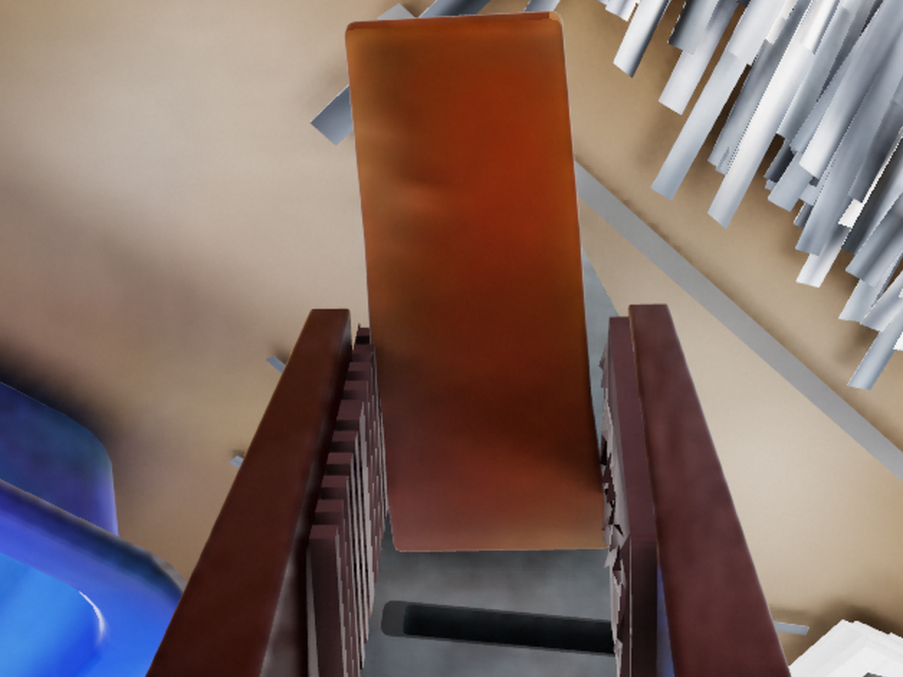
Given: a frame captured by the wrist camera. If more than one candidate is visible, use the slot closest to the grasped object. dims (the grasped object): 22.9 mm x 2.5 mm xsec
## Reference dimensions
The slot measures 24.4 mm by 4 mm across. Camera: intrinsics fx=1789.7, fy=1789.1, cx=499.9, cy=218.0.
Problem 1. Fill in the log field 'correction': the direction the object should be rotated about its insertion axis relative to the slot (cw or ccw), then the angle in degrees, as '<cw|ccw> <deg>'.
cw 2
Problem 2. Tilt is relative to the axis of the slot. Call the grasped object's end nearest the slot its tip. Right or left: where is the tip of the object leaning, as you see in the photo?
right
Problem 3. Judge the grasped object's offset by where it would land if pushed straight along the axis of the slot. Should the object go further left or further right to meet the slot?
right
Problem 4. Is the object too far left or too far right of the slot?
left
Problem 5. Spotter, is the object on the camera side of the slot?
No
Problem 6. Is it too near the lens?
No
